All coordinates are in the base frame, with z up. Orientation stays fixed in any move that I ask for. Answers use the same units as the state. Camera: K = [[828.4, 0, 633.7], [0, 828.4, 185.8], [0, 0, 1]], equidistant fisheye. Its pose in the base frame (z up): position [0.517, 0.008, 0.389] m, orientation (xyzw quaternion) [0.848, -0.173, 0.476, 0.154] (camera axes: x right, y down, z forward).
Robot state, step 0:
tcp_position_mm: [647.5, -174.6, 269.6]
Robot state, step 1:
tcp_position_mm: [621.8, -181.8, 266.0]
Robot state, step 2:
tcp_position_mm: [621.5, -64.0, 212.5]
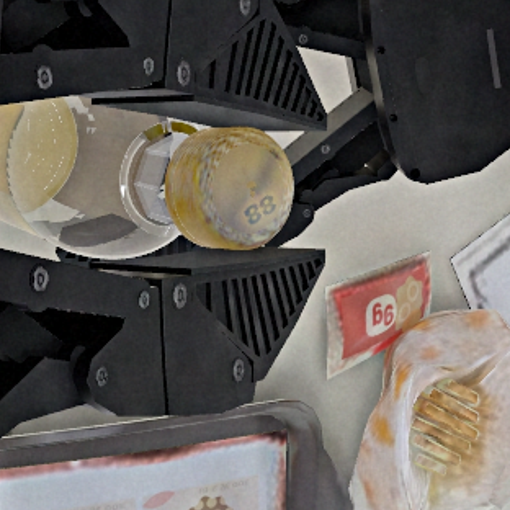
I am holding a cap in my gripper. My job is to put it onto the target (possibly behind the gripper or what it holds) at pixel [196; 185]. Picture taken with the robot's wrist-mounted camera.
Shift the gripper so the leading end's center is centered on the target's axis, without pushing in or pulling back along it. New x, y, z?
[619.4, -62.9, 212.5]
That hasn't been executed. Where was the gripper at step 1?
[621.8, -181.8, 266.0]
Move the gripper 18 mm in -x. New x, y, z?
[603.5, -64.0, 212.5]
